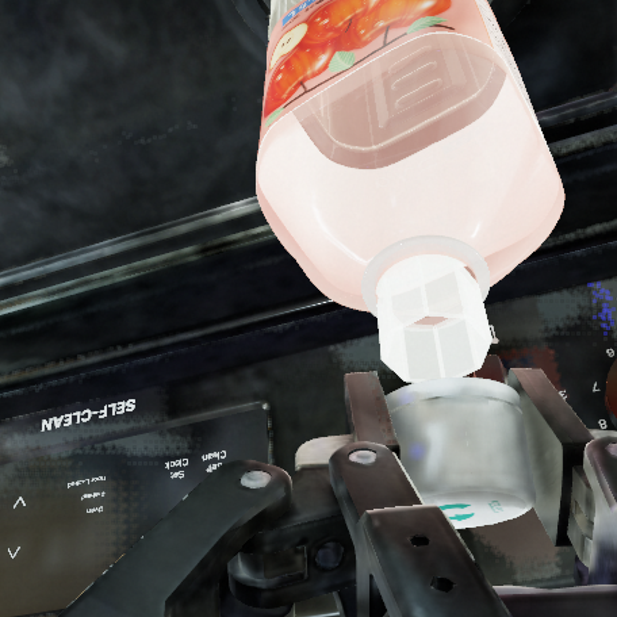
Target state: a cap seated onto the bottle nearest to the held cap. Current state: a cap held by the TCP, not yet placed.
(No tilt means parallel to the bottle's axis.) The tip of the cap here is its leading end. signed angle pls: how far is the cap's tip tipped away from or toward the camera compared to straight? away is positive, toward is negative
-15°
